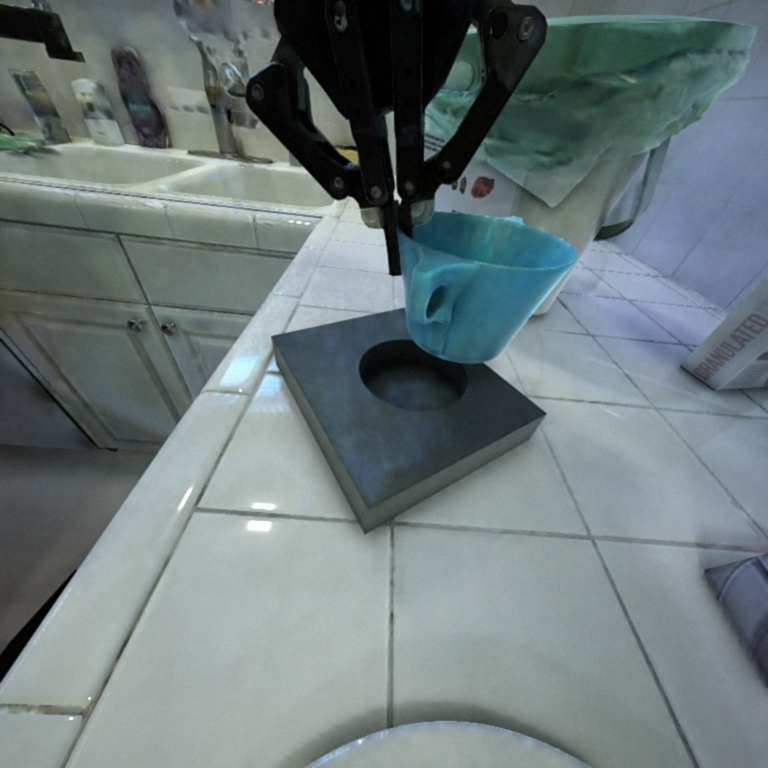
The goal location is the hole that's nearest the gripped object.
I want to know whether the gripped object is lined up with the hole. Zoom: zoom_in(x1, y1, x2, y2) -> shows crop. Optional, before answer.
zoom_in(310, 140, 610, 440)
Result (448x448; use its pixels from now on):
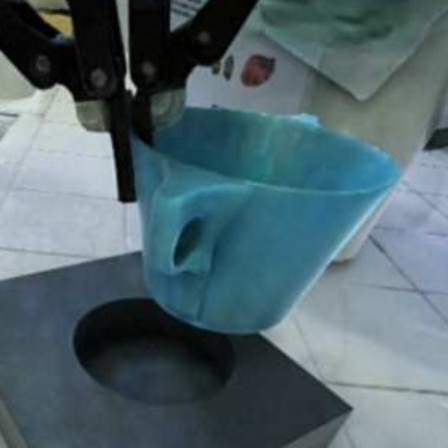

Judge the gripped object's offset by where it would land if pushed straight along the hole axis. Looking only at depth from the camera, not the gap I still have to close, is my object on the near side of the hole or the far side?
It's on the far side.

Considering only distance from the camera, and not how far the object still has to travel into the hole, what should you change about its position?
Move it closer to the camera

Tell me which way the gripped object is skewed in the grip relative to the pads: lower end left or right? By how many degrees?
left, 14°

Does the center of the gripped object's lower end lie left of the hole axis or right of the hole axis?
right

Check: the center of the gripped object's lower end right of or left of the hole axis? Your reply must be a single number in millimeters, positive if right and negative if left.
21.7

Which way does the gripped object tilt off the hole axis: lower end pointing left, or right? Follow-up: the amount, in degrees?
0°

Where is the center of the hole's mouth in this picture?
[154, 344]

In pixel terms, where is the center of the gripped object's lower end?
[215, 291]

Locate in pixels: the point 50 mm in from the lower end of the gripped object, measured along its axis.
[248, 184]

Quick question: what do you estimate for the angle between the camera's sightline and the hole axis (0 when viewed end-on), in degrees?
51°

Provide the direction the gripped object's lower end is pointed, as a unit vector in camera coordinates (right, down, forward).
[-0.10, 0.74, 0.67]

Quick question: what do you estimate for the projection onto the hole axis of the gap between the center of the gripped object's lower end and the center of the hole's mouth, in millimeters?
23.4 mm

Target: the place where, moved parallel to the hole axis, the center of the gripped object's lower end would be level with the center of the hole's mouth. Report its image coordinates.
[204, 330]

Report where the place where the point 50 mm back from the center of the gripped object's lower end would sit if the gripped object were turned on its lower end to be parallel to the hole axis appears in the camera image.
[248, 184]
